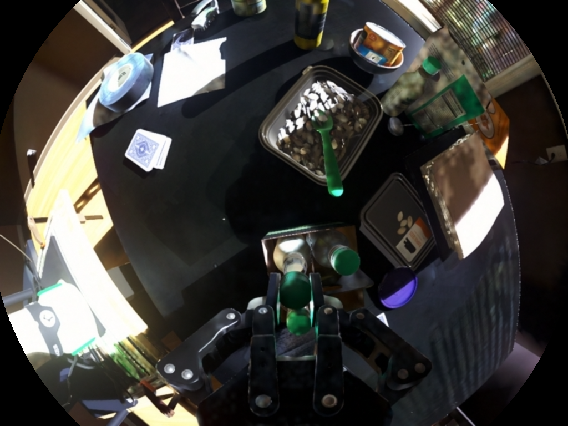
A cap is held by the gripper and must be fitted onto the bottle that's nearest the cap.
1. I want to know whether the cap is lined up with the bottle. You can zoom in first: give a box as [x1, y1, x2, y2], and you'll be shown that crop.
[260, 230, 360, 330]
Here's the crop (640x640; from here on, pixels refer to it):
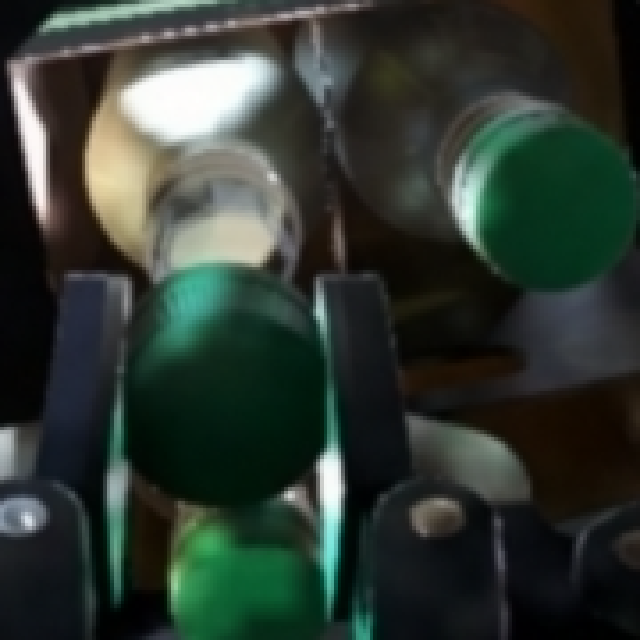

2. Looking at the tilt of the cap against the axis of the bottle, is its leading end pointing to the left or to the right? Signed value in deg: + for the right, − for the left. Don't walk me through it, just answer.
2

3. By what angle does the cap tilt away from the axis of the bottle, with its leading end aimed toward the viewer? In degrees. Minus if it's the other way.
2

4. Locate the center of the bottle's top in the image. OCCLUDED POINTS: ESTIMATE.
[225, 270]

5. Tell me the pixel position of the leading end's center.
[222, 354]

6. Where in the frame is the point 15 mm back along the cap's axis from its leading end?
[223, 408]

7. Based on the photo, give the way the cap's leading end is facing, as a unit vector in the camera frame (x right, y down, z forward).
[0.04, -0.06, 1.00]

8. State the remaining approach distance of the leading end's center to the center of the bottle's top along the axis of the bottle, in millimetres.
28.8 mm

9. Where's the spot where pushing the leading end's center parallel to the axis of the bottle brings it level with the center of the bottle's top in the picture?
[214, 282]

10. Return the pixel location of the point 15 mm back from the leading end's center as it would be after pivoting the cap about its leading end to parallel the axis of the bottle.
[227, 403]
